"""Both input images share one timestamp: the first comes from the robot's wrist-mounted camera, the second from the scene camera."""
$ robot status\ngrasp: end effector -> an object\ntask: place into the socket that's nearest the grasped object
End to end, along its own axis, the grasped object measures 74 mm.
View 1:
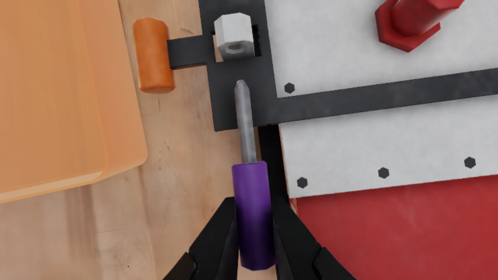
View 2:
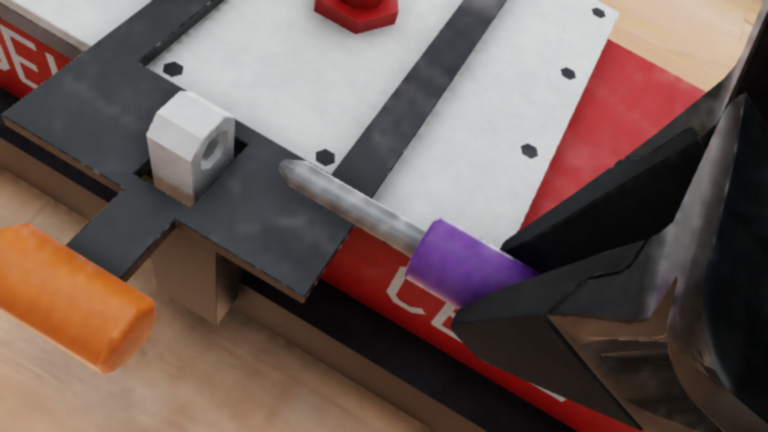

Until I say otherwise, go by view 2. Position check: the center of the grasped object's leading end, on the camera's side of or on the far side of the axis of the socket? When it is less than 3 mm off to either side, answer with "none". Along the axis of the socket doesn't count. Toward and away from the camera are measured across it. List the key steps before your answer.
View 2: leading end at [281, 164], socket at [214, 149]
View 1: leading end at [240, 80], socket at [236, 48]
Let g be the gap along the axis, d the offset away from view 2's camera, and s the offset downward in view 2
s ≈ -4.8 mm
In view 2 it looks 13.4 mm out along the axis: 0.94 g + 0.35 d + 0.01 s = 13.4
In view 1 it looks 0.2 mm across the axis (right is positive): 0.57 d - 0.82 s = 0.2
Solving: g = 16.7 mm, d = -6.6 mm
So: Camera's side
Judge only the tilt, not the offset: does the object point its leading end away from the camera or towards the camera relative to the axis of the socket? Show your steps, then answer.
Leading end at [281, 164]
50 mm back along its center line: [486, 283]
If it were straight, that would be at [484, 284]
The difference has a component of 1.7 px towards the camera
At about 0.67 px/mm, that's 1.7 / 0.67 = 2.5 mm
Its back end leans asin(2.5 / 50) = 3° that way, so its leading end points away from the camera
So: Away
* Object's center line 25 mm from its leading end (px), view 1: [246, 140]
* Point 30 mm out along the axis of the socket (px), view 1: [244, 114]
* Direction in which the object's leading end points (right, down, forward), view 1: [-0.10, -0.99, 0.07]
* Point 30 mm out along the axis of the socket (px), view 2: [327, 216]
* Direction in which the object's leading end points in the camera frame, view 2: [-0.86, -0.50, 0.12]
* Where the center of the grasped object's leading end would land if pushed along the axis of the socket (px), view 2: [216, 125]
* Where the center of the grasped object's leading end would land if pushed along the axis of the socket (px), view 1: [235, 41]
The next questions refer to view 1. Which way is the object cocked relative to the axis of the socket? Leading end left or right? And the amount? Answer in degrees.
1° right
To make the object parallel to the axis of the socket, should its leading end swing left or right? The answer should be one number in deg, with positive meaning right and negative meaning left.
-1
